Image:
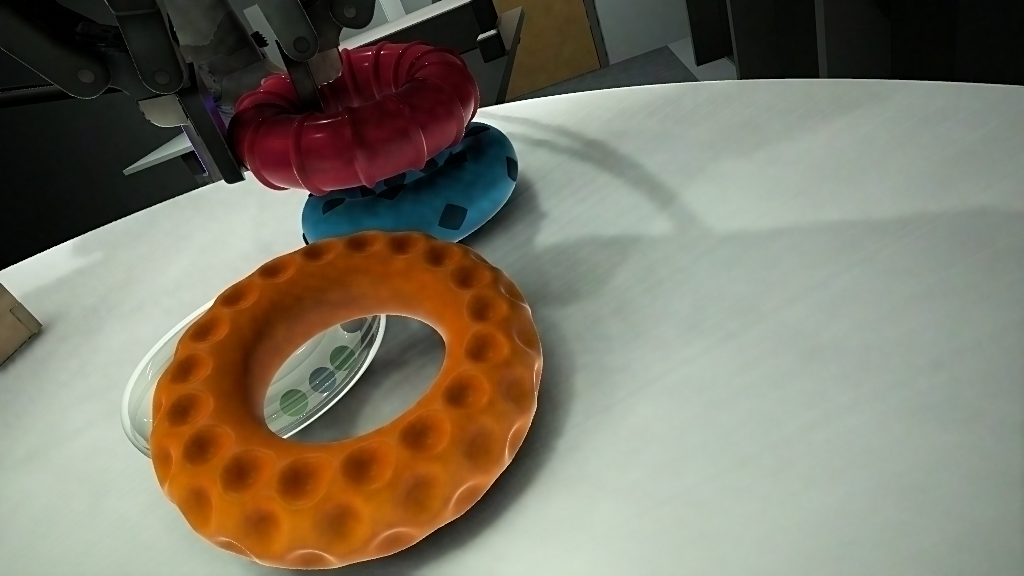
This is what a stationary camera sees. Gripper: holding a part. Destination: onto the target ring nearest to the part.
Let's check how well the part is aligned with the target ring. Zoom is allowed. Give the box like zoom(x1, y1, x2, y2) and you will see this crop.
zoom(220, 0, 590, 370)
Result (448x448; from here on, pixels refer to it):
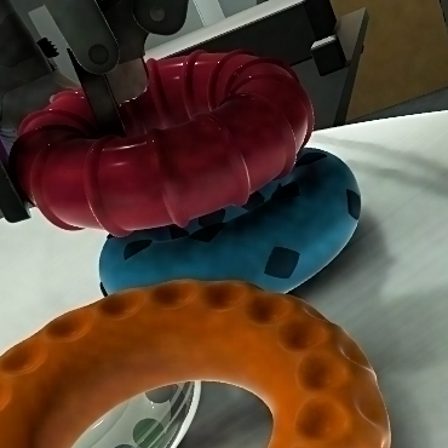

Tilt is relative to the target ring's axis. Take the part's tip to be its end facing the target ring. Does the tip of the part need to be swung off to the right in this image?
Yes.

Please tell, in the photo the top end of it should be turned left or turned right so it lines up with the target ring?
left

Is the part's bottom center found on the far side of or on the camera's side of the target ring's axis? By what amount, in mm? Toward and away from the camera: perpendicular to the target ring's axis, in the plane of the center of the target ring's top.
camera's side, 2.8 mm

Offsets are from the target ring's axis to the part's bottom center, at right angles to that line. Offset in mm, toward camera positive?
2.8 mm

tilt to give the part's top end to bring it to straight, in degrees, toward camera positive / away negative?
-10°
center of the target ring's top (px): (213, 192)
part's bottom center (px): (178, 173)
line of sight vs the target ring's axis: 75°
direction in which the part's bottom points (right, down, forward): [0.16, 0.75, 0.64]
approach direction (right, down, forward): [0.32, 0.80, 0.51]
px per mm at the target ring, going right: 2.9
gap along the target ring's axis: 11.2 mm
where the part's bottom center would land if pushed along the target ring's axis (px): (193, 203)
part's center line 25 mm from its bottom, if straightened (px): (143, 100)
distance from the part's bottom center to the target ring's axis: 8.4 mm
